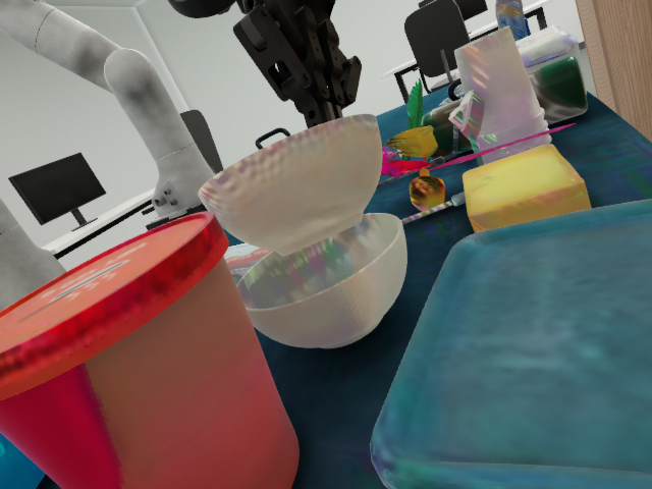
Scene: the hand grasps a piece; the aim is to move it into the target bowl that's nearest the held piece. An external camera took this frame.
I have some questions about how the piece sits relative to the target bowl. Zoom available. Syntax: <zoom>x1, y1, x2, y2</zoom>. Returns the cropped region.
<zoom>100, 50, 450, 400</zoom>
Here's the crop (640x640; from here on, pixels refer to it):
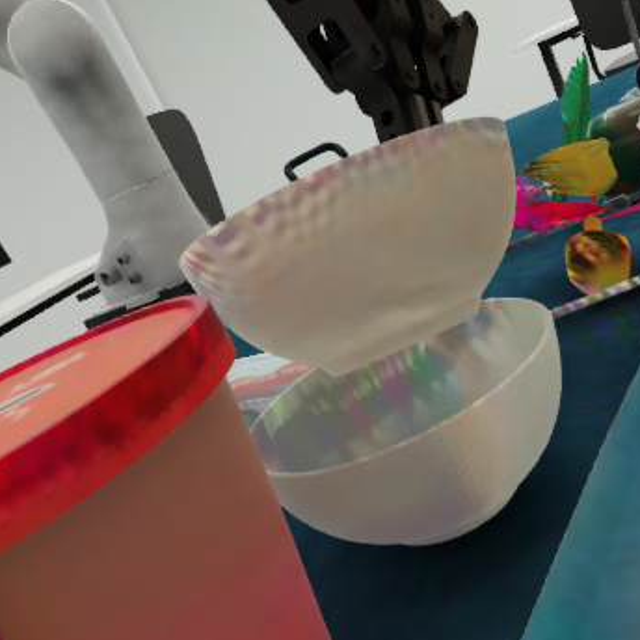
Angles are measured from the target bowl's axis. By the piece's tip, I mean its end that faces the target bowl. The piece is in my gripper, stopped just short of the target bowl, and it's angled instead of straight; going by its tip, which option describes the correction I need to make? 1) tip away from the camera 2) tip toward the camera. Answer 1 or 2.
1
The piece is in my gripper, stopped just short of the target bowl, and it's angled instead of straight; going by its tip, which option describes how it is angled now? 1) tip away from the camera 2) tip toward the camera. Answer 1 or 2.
2
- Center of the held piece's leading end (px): (406, 346)
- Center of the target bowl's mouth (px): (391, 377)
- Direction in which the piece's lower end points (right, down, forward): [0.42, 0.91, 0.03]
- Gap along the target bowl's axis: 9.4 mm
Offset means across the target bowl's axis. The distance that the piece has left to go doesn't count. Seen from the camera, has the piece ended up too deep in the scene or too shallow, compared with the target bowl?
Too shallow
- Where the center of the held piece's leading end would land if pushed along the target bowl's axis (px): (417, 368)
